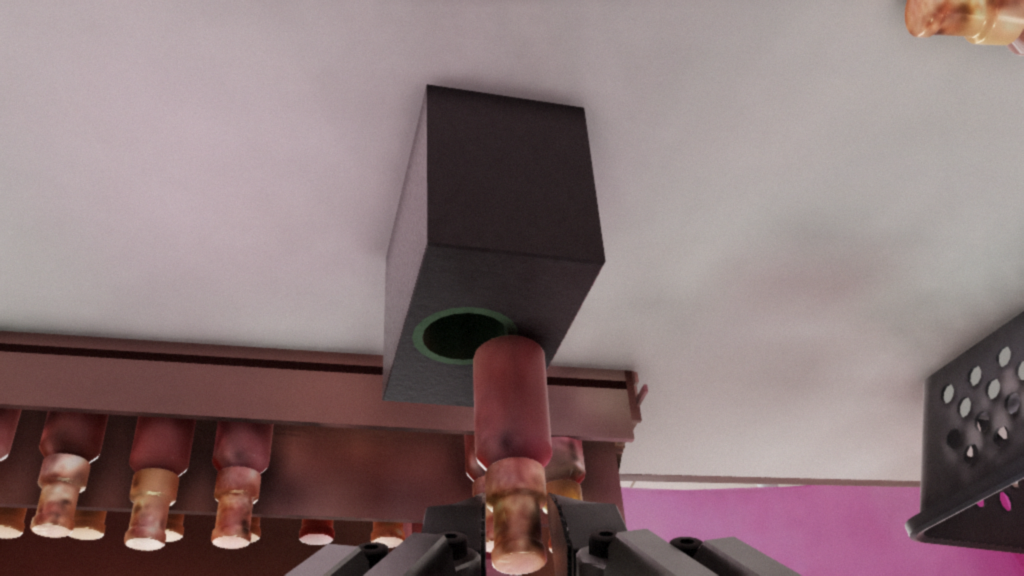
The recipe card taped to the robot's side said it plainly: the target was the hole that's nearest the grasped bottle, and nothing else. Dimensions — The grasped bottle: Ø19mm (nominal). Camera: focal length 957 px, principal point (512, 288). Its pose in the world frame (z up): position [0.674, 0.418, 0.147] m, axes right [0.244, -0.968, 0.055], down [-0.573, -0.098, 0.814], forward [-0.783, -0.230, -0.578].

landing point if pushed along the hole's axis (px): (508, 347)
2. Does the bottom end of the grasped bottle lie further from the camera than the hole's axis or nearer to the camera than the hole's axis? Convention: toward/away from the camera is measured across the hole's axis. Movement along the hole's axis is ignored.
further
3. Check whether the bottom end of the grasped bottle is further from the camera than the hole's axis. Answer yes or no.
yes
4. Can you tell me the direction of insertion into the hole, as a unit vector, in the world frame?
[0.00, 0.00, -1.00]
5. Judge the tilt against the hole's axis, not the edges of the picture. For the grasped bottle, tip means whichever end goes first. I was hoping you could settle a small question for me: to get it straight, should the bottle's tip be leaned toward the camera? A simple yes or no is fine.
Yes
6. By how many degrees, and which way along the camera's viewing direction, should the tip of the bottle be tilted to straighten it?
3° toward the camera
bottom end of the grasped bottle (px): (508, 352)
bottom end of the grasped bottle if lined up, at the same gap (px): (465, 342)
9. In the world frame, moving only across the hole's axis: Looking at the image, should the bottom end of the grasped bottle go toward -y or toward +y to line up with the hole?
+y
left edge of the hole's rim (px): (422, 339)
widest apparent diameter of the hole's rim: 85 px
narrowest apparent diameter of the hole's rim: 46 px
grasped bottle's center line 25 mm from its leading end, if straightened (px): (514, 438)
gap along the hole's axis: 1.8 mm
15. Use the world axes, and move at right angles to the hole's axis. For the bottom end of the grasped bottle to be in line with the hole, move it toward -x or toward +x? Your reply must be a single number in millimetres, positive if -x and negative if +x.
-3.0
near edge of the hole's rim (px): (463, 313)
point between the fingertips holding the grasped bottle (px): (516, 502)
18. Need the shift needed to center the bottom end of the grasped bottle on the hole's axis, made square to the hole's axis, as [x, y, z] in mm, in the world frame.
[3.0, 12.3, 0.0]
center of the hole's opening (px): (465, 337)
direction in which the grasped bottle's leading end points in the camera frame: [-0.05, -0.78, 0.62]
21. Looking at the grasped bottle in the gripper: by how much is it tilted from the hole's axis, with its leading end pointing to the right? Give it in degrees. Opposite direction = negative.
0
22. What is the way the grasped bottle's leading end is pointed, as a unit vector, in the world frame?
[-0.05, -0.02, -1.00]
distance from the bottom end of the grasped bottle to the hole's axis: 12.6 mm
